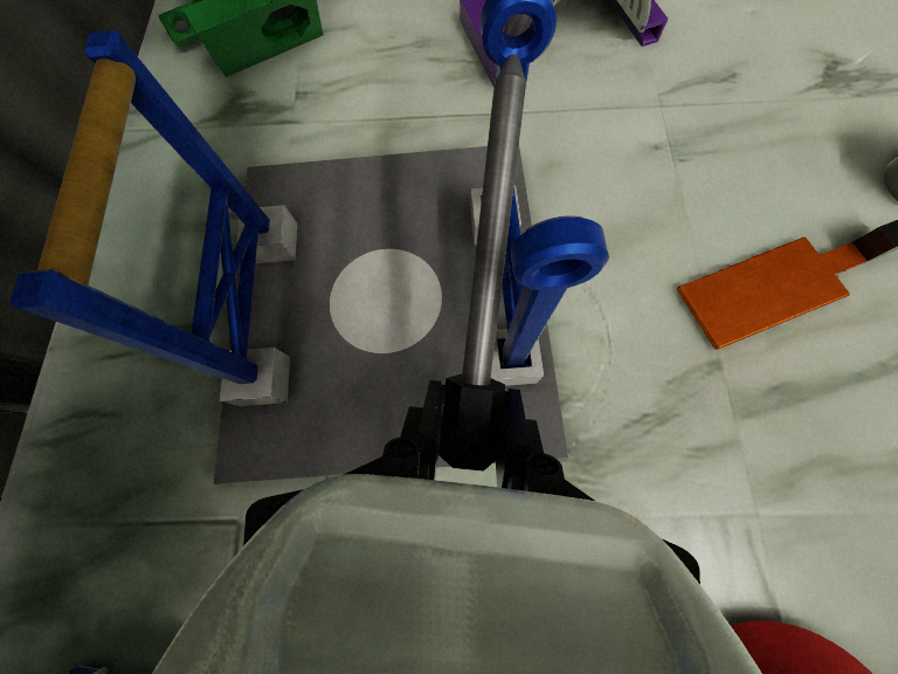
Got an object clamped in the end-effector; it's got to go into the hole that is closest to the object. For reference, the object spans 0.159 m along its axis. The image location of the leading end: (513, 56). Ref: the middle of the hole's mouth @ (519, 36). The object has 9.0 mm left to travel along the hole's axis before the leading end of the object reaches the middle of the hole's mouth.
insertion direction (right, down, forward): [-0.07, -0.95, 0.31]
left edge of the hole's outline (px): (497, 44)
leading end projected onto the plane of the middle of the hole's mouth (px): (510, 39)
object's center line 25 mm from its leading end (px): (505, 127)
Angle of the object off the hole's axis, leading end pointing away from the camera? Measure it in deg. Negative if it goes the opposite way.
-22
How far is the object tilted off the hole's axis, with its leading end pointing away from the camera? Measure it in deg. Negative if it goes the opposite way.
-22
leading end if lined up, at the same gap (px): (522, 54)
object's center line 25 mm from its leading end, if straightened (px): (521, 108)
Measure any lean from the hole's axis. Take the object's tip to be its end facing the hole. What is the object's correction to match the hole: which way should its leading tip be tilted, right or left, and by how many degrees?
Left, 17 degrees
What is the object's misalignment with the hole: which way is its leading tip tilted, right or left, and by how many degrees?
Right, 17 degrees
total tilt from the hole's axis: 28 degrees
